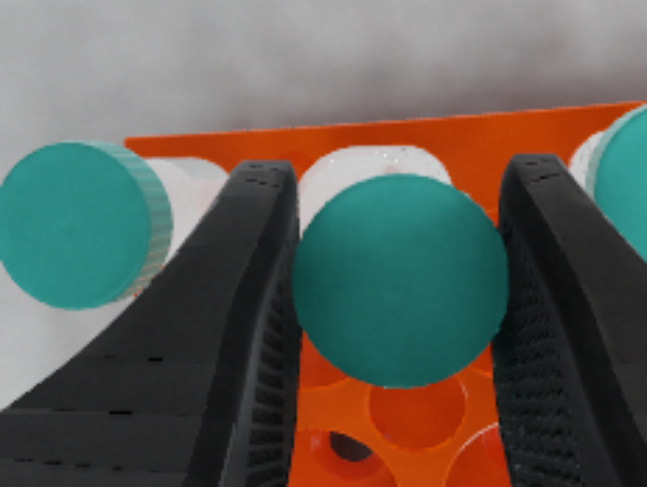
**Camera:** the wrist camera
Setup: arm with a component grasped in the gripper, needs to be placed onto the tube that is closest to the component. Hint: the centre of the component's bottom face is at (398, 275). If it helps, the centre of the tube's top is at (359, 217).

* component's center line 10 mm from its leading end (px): (401, 282)
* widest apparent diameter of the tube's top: 143 px
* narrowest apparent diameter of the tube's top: 139 px
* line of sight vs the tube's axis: 7.4°
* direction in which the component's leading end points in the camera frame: [0.00, 0.20, 0.98]
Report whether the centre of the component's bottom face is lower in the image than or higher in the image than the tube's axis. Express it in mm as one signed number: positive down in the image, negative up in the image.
5
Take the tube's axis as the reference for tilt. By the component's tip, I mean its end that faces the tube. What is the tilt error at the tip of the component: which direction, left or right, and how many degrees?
Left, 6.1°
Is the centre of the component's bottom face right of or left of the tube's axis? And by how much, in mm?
right, 6 mm
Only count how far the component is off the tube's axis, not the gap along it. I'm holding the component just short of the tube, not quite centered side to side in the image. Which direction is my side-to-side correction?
Leftward.
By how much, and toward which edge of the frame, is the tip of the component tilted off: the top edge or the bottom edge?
2.8° toward the bottom edge
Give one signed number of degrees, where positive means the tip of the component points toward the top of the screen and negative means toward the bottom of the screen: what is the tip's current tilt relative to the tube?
-2.8
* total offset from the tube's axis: 8 mm
